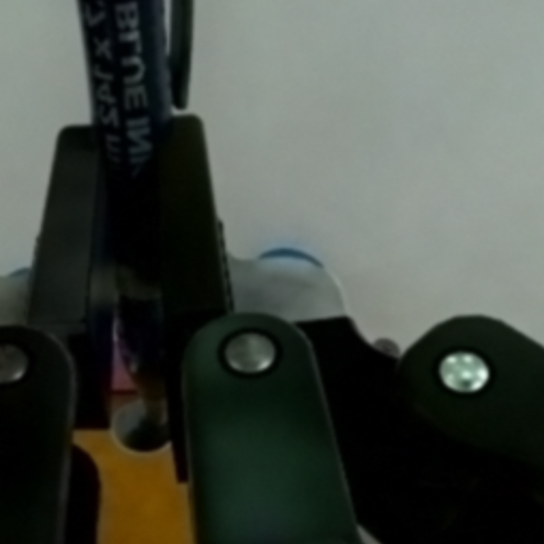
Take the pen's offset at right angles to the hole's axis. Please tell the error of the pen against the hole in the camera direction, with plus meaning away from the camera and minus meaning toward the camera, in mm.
-2 mm
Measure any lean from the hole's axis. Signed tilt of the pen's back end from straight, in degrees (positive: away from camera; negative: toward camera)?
-4°
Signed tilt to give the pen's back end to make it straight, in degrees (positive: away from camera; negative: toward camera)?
+4°
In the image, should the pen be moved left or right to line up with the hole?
Left
